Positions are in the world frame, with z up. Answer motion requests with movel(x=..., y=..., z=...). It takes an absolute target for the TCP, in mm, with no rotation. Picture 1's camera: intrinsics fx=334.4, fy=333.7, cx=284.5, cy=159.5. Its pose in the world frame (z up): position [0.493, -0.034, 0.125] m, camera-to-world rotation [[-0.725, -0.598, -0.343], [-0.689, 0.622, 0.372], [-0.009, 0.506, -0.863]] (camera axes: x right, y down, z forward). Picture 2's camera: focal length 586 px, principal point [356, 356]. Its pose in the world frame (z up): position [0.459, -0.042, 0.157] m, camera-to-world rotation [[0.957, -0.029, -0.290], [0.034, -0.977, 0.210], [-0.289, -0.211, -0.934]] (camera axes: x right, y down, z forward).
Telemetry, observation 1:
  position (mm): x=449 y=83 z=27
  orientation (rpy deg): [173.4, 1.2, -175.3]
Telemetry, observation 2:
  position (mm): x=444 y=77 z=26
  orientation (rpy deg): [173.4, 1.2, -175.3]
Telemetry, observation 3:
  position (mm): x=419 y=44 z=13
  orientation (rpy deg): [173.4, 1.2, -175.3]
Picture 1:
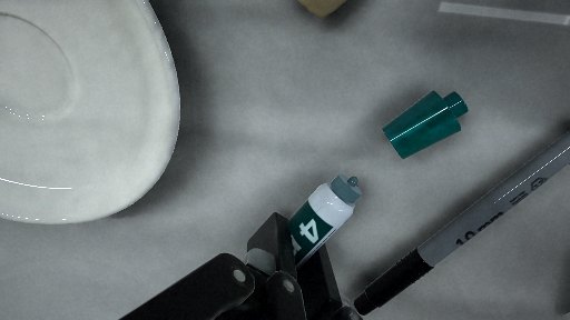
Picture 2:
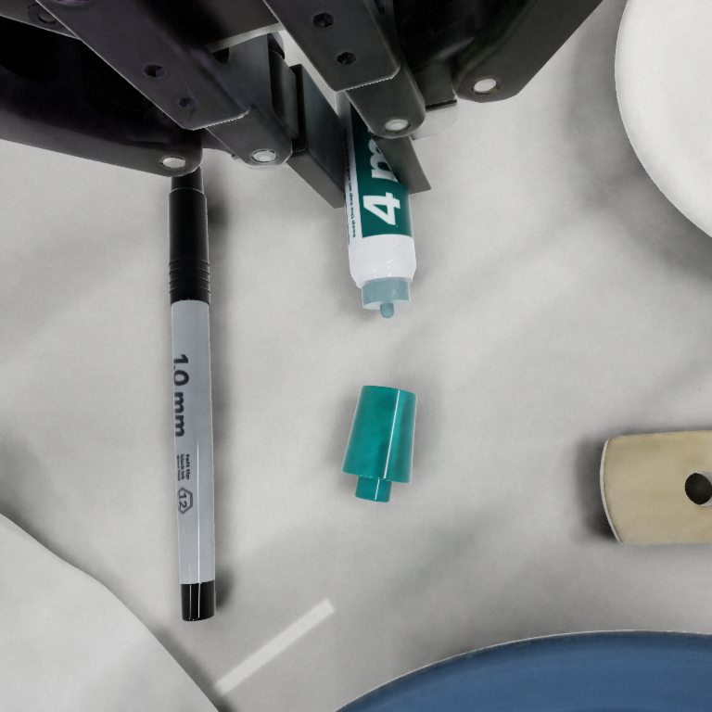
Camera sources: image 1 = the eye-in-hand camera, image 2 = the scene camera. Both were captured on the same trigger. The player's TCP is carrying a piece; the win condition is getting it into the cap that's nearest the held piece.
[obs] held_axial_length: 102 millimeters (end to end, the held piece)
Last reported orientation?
[173.4, 1.2, -175.3]
